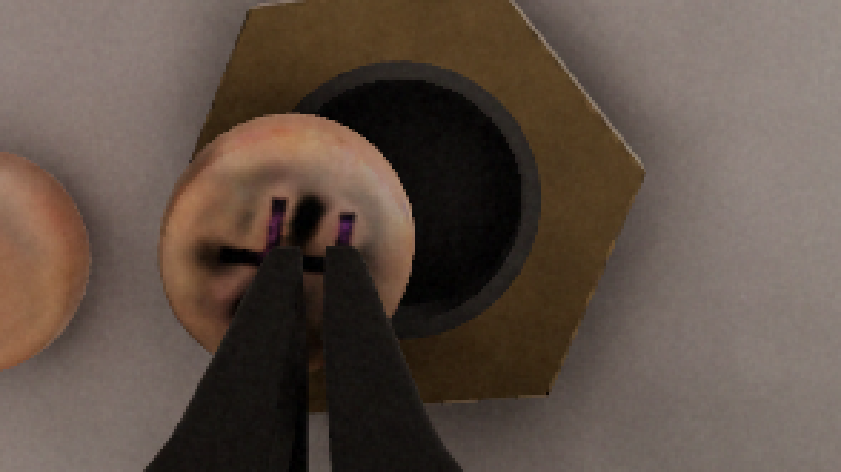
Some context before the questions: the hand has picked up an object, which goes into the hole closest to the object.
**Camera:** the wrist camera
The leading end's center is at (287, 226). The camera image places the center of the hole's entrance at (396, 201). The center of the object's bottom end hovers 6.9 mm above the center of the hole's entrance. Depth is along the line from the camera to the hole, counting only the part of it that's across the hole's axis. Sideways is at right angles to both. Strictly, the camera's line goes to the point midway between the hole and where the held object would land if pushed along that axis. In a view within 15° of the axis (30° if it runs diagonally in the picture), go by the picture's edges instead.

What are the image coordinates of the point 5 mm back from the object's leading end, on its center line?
(286, 241)
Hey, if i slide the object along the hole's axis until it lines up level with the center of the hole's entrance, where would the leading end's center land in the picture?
(297, 212)
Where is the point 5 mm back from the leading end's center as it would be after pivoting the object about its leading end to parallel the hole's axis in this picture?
(279, 237)
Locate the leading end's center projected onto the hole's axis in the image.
(391, 215)
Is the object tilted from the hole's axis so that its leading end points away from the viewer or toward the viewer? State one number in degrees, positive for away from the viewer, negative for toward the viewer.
0
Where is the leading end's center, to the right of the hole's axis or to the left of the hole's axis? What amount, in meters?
left, 0.0095 m
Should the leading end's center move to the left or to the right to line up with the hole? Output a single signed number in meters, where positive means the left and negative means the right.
-0.0095
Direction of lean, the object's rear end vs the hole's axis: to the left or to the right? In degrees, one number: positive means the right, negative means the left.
9
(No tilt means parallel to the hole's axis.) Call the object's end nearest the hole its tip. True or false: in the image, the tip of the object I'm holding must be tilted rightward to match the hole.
True
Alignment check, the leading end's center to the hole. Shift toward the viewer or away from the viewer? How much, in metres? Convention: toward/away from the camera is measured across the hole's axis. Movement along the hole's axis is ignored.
toward, 0.0070 m
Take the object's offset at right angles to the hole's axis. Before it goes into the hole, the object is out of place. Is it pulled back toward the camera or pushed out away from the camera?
Pushed out
